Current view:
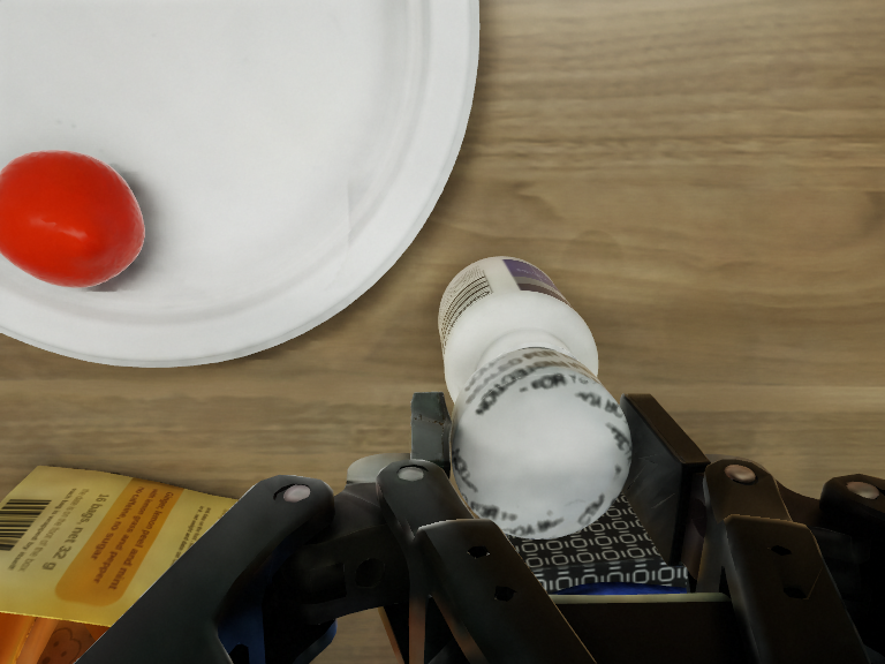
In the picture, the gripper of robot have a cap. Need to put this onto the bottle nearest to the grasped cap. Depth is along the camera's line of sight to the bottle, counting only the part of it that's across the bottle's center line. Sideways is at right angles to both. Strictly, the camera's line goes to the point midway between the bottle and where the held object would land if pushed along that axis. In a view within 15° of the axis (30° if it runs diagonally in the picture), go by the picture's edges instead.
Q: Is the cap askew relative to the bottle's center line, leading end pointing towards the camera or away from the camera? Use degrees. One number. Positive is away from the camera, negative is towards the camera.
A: 1
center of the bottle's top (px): (533, 395)
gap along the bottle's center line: 29.5 mm
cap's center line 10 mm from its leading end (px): (539, 443)
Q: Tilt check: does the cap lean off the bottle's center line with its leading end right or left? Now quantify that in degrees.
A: 1° left
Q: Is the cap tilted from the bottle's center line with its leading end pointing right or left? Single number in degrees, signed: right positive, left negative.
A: -1
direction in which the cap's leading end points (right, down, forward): [-0.06, -0.27, 0.96]
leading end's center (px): (531, 425)
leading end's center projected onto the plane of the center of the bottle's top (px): (513, 380)
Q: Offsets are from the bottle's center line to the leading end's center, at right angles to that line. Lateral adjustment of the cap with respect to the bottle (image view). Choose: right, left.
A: Right
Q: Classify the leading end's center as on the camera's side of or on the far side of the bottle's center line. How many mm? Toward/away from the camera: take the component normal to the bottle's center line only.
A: 6.3 mm to the camera's side
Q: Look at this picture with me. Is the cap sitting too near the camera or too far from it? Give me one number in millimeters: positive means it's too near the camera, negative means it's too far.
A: +6.3 mm
